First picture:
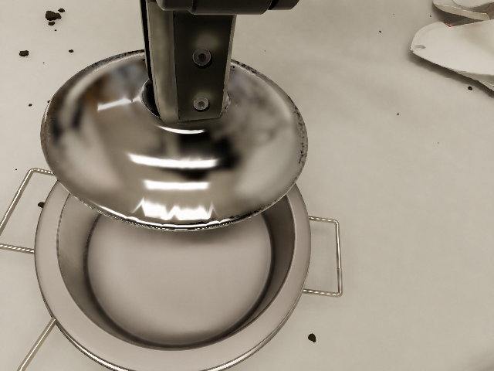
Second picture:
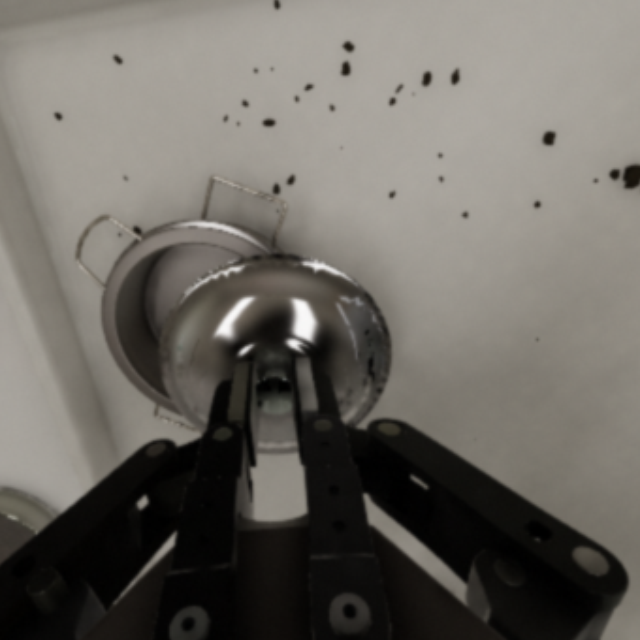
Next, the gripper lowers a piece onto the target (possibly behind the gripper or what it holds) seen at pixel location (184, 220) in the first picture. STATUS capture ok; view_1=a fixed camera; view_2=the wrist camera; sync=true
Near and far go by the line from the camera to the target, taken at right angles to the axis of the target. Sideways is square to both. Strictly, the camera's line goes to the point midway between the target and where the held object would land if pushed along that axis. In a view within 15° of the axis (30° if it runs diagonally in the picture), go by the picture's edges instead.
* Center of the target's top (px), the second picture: (203,336)
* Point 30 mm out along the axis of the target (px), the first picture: (185,180)
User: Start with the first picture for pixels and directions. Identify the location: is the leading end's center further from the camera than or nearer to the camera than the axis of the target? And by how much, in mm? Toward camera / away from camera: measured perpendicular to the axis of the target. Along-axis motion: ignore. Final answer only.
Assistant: 35.3 mm further
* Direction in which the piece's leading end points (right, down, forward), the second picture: [0.00, -0.48, 0.88]
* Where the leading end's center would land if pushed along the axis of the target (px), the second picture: (279,350)
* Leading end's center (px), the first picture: (185,119)
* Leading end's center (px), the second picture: (275,366)
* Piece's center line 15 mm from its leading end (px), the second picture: (275,386)
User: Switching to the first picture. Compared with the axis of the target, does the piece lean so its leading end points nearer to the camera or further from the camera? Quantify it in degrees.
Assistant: 8° nearer
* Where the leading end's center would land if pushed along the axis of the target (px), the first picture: (185,142)
